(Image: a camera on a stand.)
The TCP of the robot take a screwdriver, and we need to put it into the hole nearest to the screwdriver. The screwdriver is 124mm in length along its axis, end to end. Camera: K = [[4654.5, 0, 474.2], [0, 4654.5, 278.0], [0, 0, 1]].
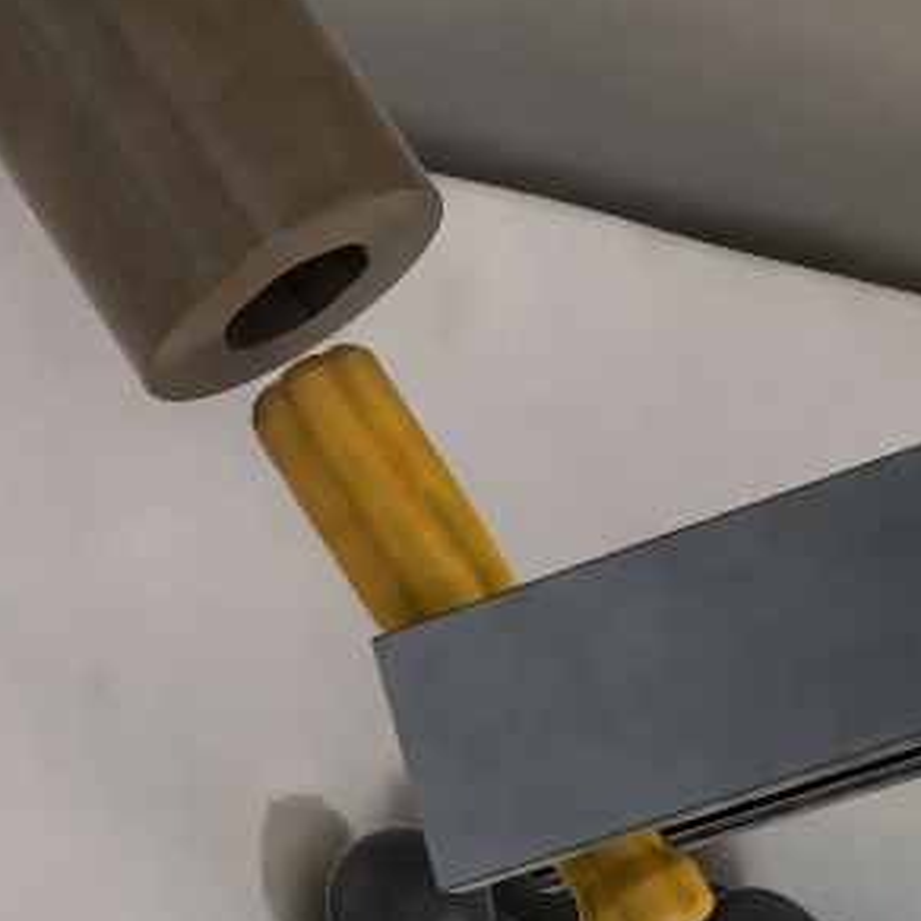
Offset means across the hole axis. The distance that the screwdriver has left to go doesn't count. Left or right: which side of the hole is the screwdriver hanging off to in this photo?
left
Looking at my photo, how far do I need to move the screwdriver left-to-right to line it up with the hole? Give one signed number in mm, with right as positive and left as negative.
+3.4 mm
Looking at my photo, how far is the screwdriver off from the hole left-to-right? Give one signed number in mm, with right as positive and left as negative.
-3.4 mm
